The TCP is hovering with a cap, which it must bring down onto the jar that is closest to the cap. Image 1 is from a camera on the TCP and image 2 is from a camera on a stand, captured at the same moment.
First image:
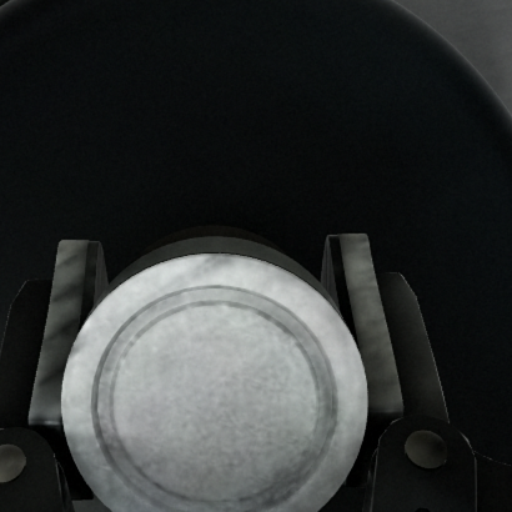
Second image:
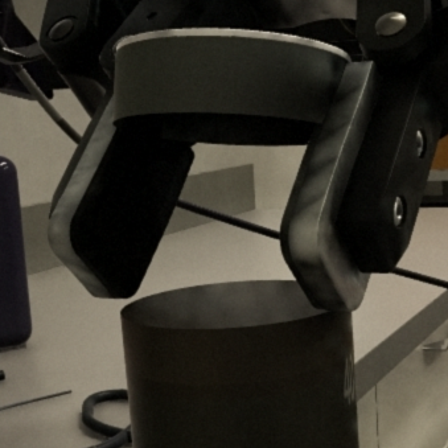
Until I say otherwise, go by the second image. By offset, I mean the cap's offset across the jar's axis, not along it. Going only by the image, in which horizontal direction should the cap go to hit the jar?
Leftward

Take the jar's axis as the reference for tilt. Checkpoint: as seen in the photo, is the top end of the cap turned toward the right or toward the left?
right

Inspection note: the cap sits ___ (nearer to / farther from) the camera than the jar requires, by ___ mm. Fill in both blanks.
Farther from, 2.3 mm

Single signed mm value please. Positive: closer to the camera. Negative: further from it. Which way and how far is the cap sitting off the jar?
-2.3

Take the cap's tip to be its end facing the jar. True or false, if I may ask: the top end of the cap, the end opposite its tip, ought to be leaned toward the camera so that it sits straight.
True
